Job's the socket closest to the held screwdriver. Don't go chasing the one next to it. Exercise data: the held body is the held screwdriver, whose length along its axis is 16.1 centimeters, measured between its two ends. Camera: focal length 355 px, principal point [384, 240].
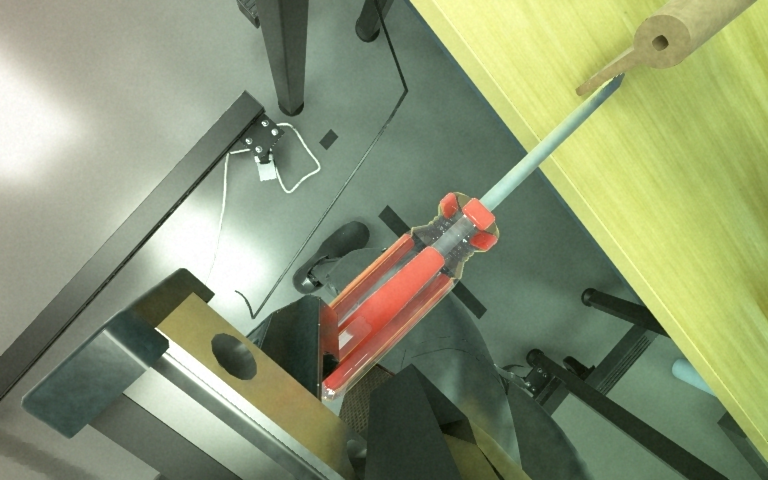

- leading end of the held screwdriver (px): [623, 74]
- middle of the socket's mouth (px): [660, 43]
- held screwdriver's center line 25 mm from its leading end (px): [579, 115]
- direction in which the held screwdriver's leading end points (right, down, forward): [0.73, -0.67, 0.12]
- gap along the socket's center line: 20.7 mm
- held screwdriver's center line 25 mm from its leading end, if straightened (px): [575, 111]
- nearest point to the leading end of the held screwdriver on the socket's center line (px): [622, 73]
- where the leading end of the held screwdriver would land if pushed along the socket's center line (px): [661, 43]
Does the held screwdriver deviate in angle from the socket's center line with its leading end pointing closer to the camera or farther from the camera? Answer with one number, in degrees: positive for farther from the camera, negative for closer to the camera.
1
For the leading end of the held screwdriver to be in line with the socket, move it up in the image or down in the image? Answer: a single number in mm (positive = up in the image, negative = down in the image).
0.5
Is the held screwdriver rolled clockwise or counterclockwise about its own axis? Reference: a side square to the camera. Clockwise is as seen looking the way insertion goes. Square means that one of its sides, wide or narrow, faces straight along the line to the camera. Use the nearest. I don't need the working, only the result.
clockwise
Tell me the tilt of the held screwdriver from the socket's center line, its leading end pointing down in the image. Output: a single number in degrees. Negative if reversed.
-5
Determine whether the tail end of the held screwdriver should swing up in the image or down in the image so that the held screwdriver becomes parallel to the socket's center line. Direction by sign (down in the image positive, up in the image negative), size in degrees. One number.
-5
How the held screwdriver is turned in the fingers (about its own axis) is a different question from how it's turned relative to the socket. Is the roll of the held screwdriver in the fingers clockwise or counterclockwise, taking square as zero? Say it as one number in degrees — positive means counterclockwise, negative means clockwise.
5
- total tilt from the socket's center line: 5°
